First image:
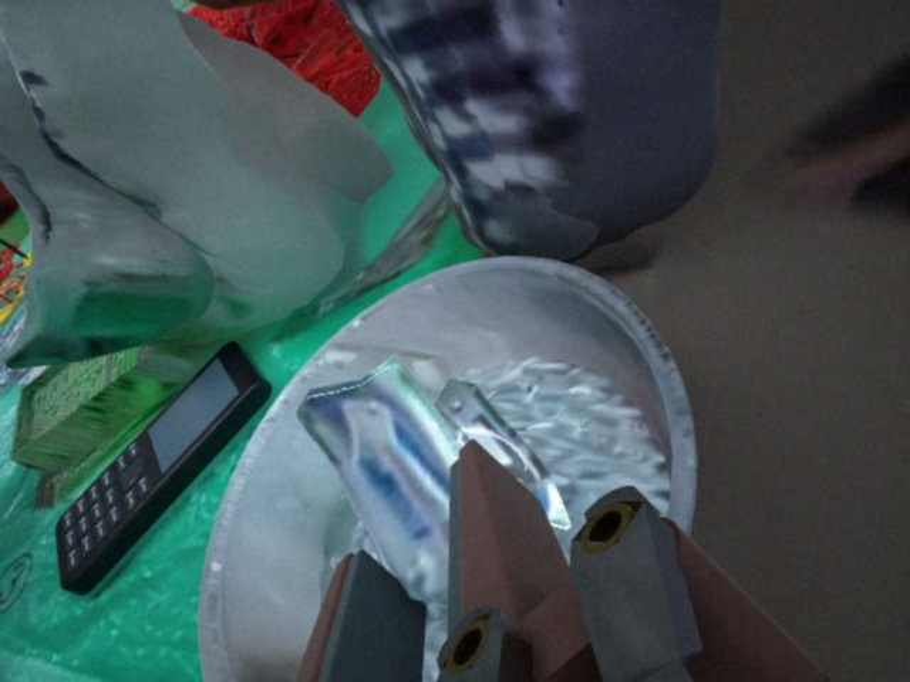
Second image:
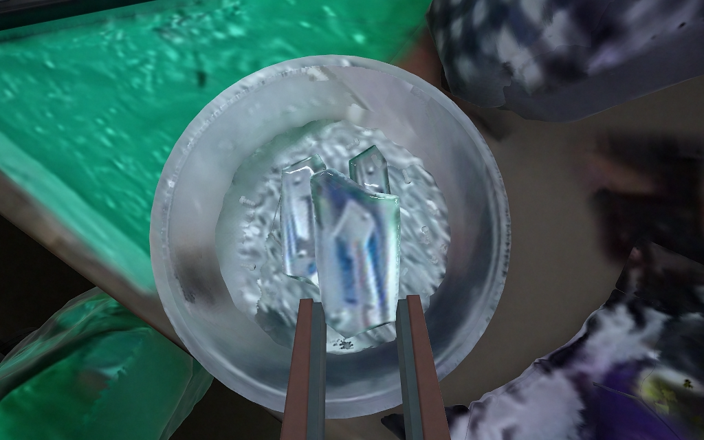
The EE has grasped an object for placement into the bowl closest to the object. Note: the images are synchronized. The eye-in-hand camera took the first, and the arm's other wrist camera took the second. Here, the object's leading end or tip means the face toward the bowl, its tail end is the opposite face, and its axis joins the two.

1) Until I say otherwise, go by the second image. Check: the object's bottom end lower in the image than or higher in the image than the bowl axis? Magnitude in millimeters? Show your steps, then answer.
Leading end at [357, 268], bowl at [338, 228]
Gap along the axis ≈ 13.1 mm
Pushed straight in, it lands at [353, 266]
Its miss has a component of 37.9 px toward the bottom of the picture
Scale that way ≈ 2.5 px/mm
Offset = 37.9 / 2.5 = 15.2 mm
Answer: lower, 15.2 mm
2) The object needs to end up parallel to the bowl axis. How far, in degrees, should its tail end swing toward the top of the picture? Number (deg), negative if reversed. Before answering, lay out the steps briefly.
Leading end at [357, 268]
10 mm back along its center line: [358, 278]
If it were straight, that would be at [360, 270]
The difference has a component of 8.4 px toward the bottom of the picture
At about 3.01 px/mm, that's 8.4 / 3.01 = 2.8 mm
Its tail end leans asin(2.8 / 10) = 16° that way, so its leading end points toward the top of the picture
Answer: 16
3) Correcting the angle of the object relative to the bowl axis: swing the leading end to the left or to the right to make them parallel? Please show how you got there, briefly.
Leading end at [357, 268]
10 mm back along its center line: [358, 278]
If it were straight, that would be at [360, 270]
The difference has a component of 2.2 px to the left
At about 2.96 px/mm, that's 2.2 / 2.96 = 0.7 mm
Its tail end leans asin(0.7 / 10) = 4° that way, so its leading end points to the right
Answer: left
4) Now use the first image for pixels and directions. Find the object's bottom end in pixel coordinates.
[412, 486]
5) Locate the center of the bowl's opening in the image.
[406, 477]
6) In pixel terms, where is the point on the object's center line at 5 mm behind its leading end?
[400, 482]
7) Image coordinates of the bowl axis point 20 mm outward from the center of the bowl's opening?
[358, 442]
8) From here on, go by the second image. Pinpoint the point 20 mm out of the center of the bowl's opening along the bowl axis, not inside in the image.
[341, 225]
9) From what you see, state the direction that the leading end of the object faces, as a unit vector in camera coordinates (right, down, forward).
[-0.01, -0.20, 0.98]
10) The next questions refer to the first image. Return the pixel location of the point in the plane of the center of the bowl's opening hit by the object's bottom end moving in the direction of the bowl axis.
[443, 508]
